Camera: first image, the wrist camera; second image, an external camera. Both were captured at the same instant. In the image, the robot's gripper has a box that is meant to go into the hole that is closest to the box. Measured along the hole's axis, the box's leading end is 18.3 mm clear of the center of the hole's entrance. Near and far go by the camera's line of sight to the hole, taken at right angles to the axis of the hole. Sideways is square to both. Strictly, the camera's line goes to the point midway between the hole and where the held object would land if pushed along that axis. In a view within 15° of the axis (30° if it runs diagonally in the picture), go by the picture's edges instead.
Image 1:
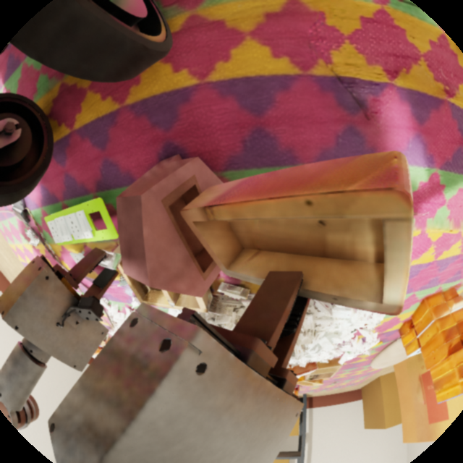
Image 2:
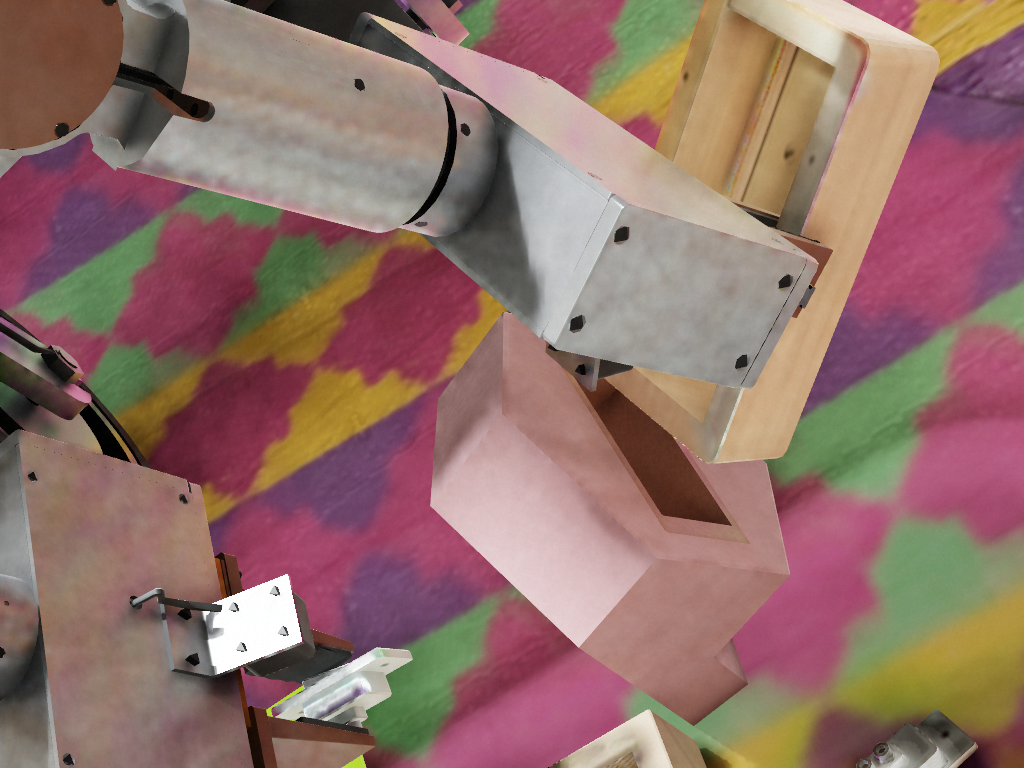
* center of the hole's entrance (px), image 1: (199, 231)
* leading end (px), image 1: (215, 233)
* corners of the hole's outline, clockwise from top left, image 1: (168, 206), (195, 184), (221, 248), (203, 273)
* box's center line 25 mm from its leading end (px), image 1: (231, 234)
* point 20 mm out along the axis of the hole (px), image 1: (214, 233)
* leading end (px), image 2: (679, 411)
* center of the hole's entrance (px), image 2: (645, 439)
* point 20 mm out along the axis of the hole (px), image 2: (675, 403)
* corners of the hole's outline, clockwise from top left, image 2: (560, 356), (629, 371), (732, 525), (662, 515)
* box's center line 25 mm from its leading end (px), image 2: (700, 354)
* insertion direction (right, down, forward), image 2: [-0.55, 0.71, 0.43]
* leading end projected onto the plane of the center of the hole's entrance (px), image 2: (651, 444)
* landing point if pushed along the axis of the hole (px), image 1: (201, 231)
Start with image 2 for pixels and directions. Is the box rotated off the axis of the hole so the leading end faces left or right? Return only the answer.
right
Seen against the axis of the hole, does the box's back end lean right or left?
left
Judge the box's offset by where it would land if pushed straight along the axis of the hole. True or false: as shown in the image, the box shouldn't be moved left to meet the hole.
False
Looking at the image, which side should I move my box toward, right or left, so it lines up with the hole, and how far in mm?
Left, 3.1 mm
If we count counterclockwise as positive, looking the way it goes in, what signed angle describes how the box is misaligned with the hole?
2°
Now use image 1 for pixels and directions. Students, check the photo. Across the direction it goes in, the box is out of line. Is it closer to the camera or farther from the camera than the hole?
Farther
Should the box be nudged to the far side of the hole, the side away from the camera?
No
